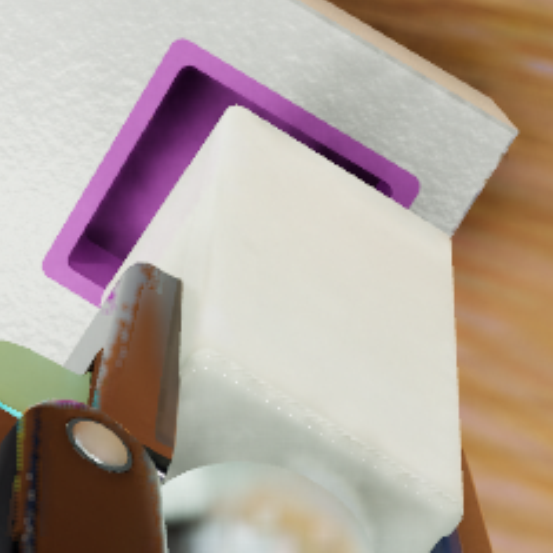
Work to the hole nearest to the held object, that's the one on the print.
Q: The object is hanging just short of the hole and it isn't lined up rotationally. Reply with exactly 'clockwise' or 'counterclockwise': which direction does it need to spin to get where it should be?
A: counterclockwise

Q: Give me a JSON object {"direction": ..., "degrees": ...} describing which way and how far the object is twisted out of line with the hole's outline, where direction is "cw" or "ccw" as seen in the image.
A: {"direction": "cw", "degrees": 2}

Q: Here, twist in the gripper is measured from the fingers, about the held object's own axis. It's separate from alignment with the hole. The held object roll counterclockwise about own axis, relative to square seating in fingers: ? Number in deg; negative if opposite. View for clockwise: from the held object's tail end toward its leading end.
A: -1

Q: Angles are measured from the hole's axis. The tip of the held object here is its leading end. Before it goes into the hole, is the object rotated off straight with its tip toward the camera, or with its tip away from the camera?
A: It's rotated with its tip toward the camera.

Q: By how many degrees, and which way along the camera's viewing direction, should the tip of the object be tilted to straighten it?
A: 9° away from the camera

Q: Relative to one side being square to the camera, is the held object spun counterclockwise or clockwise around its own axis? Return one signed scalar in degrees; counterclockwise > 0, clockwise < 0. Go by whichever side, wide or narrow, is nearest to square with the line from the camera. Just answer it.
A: -28
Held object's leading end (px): [273, 267]
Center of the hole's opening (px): [227, 227]
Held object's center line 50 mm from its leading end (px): [254, 500]
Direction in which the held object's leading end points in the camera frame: [0.11, -0.24, 0.96]
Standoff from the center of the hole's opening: 16 mm
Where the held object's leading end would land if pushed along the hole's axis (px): [275, 234]
